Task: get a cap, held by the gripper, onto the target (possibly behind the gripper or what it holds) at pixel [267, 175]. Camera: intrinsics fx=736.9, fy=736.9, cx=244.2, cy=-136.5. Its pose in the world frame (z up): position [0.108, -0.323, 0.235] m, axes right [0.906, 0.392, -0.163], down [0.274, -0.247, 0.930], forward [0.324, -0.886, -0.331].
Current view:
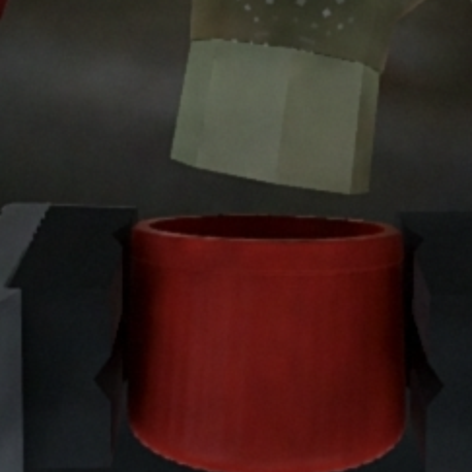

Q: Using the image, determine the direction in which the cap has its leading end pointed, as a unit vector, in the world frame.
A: [-0.13, -0.08, -0.99]

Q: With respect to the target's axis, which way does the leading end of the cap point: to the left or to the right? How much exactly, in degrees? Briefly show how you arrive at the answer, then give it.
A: Leading end at (266, 225)
10 mm back along its center line: (266, 327)
If it were straight, that would be at (252, 325)
The difference has a component of 13.9 px to the right
At about 9.19 px/mm, that's 13.9 / 9.19 = 1.5 mm
Its back end leans asin(1.5 / 10) = 9° that way, so its leading end points to the left
Answer: left, 9°

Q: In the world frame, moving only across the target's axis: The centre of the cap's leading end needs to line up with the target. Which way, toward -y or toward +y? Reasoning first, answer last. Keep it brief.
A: Move to the right ≈ -0.7 mm, along [0.90, 0.43, 0.00]
Move away from the viewer ≈ 8.9 mm, along [0.43, -0.90, 0.00]
y: -0.7 × 0.43 + 8.9 × -0.9 = -8.3 mm
Answer: -y

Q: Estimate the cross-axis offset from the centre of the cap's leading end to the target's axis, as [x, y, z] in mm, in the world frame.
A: [3.2, -8.4, 0.0]

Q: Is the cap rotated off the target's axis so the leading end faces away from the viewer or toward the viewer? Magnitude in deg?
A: away, 1°

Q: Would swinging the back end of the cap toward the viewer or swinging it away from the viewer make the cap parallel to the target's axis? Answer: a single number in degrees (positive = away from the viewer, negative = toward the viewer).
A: +1

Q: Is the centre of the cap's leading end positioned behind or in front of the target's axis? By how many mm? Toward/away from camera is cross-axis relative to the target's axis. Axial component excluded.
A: Can't tell exactly from this view: probably between 13.0 mm in front and 5.0 mm behind. I'd look again from closer, or from another side.
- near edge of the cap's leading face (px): (264, 241)
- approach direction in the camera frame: [0.16, -0.93, 0.33]
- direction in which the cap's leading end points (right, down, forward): [0.01, -0.93, 0.36]
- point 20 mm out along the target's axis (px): (241, 355)
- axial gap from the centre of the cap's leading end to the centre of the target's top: 4.8 mm
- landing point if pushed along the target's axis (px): (272, 180)
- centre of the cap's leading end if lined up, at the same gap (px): (261, 216)
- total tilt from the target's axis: 9°
